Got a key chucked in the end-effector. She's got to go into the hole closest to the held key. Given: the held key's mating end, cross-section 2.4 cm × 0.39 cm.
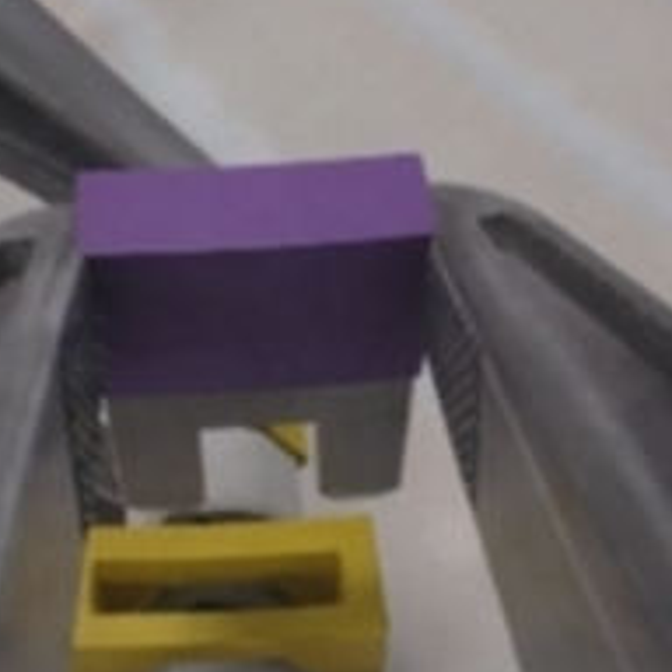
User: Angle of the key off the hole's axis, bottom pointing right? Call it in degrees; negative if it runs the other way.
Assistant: 0
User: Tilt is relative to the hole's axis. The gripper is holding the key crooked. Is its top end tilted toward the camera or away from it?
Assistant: toward
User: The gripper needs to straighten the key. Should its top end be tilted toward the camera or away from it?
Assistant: away
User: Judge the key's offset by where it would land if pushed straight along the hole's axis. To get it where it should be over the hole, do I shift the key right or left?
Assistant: left
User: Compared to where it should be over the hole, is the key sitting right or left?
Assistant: right
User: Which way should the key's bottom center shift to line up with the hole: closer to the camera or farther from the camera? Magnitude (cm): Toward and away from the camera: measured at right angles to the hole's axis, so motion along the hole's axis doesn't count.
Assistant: Farther, 0.1 cm
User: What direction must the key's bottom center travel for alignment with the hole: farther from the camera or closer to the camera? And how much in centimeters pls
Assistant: Farther, 0.1 cm
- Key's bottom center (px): (261, 498)
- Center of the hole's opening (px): (217, 584)
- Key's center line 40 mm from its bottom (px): (254, 227)
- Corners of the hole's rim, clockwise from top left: (92, 561), (340, 551), (347, 602), (91, 613)
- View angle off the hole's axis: 29 degrees
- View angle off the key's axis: 29 degrees
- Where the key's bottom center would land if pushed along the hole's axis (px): (264, 587)
